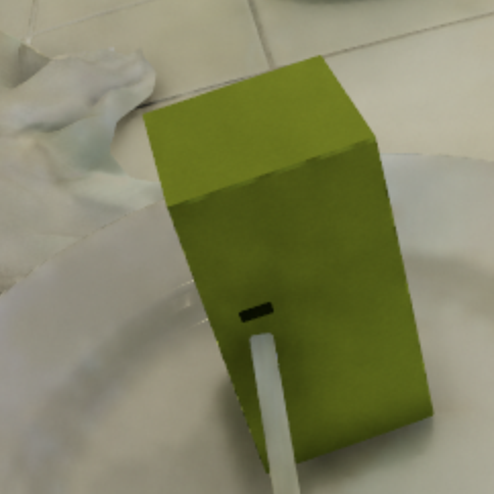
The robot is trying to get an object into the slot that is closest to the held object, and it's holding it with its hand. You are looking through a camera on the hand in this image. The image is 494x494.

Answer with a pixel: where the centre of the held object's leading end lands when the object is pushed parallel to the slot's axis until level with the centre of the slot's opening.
(256,323)
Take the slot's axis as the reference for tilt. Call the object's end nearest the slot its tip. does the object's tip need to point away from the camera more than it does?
yes
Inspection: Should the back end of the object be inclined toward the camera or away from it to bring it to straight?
The back end should be inclined 14° toward the camera.
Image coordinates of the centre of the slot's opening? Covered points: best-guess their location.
(256,312)
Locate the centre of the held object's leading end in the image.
(261,336)
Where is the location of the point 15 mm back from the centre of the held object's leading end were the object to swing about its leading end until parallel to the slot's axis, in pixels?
(277,384)
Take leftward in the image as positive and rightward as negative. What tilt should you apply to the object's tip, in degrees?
9°
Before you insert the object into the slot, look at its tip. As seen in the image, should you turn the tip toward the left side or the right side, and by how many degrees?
The left side, 9 degrees
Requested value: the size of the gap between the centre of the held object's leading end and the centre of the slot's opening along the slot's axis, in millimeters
4 mm
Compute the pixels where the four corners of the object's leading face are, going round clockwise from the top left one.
(248,336), (272,332), (273,335), (249,339)
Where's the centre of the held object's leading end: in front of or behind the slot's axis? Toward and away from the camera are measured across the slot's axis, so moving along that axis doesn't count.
Behind
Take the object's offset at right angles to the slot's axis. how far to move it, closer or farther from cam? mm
closer, 3 mm
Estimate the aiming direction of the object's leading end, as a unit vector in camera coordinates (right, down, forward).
[-0.09, -0.73, 0.68]
